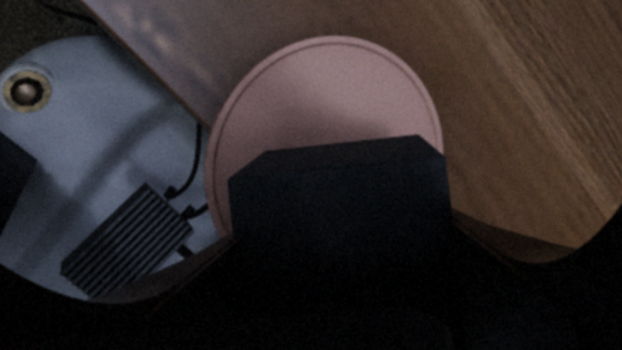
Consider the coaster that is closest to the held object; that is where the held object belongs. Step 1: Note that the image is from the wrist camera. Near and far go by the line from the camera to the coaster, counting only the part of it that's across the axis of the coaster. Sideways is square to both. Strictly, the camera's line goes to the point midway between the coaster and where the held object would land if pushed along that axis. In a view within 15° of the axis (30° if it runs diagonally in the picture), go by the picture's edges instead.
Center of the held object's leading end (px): (349, 218)
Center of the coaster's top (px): (334, 165)
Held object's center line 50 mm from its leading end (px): (347, 270)
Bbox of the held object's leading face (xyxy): [263, 133, 437, 302]
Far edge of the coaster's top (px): (421, 215)
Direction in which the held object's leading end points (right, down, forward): [0.04, 0.00, 1.00]
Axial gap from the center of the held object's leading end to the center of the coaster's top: 16 mm
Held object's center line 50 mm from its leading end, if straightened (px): (436, 274)
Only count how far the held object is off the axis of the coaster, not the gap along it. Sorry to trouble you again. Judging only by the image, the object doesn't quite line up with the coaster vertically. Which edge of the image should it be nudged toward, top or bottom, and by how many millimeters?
Top, 14 mm
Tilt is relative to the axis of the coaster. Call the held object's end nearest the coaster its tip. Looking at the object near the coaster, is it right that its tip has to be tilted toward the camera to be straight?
Yes
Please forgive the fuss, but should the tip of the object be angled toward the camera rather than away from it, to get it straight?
Yes
